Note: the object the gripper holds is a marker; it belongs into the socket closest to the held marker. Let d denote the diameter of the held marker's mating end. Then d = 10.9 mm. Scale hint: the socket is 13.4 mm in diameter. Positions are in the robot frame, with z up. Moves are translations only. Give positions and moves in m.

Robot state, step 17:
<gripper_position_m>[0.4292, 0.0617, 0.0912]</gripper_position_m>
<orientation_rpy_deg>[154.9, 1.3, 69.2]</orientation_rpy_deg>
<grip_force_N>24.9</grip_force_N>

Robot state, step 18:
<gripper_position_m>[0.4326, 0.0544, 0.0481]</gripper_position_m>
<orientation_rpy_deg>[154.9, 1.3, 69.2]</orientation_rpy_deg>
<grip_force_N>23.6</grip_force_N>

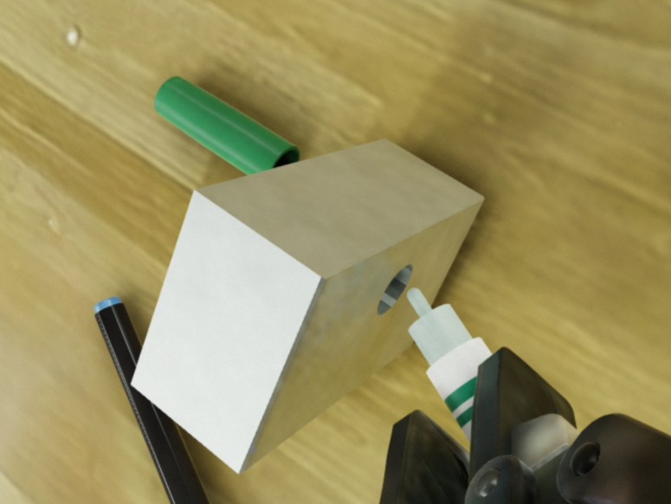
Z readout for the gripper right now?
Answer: 0.0481 m
